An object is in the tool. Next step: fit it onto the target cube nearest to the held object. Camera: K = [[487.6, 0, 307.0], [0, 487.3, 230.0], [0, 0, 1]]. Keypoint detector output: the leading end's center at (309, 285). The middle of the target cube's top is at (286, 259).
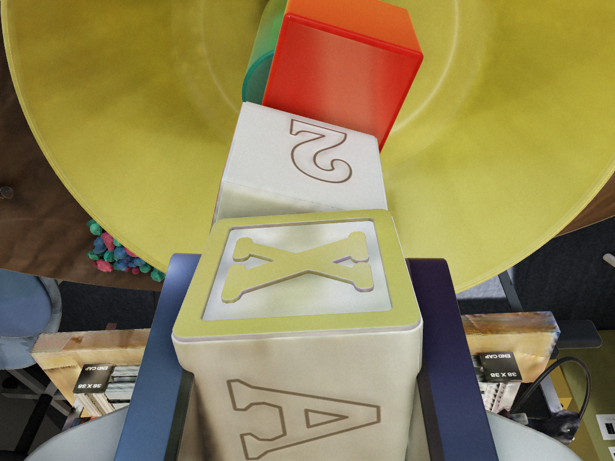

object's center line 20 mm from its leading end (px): (307, 367)
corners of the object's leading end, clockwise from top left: (214, 218), (389, 205), (391, 343), (243, 351)
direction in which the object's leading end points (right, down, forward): [0.02, -0.50, 0.87]
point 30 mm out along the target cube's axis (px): (274, 407)
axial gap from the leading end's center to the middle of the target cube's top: 5.9 mm
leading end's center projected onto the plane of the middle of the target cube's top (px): (310, 262)

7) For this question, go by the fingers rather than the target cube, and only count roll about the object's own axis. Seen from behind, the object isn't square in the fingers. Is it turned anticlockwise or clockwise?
anticlockwise

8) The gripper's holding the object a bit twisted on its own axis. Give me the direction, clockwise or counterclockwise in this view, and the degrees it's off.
Counterclockwise, 6°

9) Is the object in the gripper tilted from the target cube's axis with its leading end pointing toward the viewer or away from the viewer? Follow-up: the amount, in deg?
12° away

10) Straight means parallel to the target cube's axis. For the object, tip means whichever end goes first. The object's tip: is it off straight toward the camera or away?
Away, by 12°.

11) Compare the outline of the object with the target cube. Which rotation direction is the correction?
Clockwise

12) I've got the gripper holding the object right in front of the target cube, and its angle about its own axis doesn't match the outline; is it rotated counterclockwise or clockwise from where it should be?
It's rotated 22° counterclockwise from where it should be.

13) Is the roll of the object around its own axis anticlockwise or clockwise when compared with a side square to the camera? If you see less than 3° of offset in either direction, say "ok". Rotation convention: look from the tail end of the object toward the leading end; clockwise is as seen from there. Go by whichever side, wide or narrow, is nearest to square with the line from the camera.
anticlockwise
